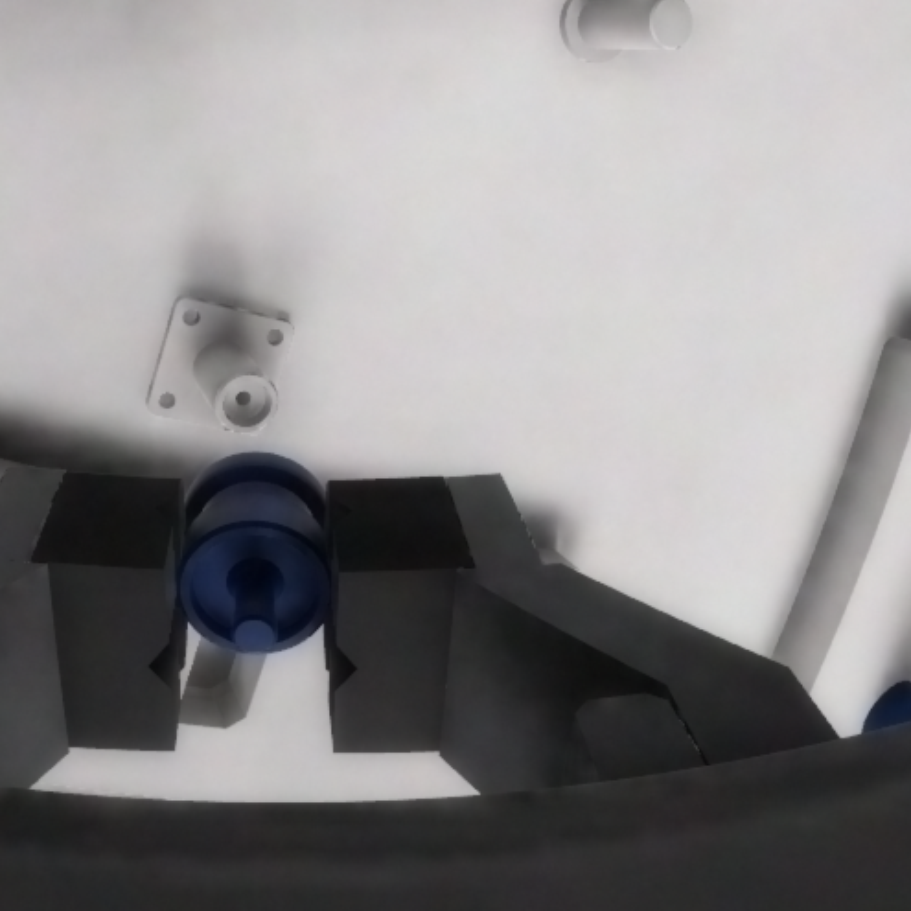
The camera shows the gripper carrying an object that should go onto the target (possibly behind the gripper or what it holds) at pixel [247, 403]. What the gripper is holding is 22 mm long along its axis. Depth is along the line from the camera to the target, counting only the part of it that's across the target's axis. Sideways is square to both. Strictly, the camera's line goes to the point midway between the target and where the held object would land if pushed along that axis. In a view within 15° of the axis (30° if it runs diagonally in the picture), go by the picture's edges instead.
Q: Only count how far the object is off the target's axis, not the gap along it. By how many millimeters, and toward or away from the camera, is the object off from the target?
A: 3.8 mm toward the camera.
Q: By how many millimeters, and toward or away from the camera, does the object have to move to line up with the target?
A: 3.8 mm away from the camera.
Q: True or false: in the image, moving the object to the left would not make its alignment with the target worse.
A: False
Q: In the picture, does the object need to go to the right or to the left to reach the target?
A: It needs to go to the right.
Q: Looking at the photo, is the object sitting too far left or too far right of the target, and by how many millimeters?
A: Too far left, 6.1 mm
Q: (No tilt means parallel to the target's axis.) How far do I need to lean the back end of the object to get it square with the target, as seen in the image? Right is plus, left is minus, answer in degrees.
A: 12°
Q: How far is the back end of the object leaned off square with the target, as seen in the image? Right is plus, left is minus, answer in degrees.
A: -12°
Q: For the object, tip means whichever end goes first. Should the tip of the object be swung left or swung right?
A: It should be swung left.
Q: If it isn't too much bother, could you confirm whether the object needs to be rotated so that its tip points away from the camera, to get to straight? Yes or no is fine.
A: No
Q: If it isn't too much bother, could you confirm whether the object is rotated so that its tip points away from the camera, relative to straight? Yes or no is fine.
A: Yes
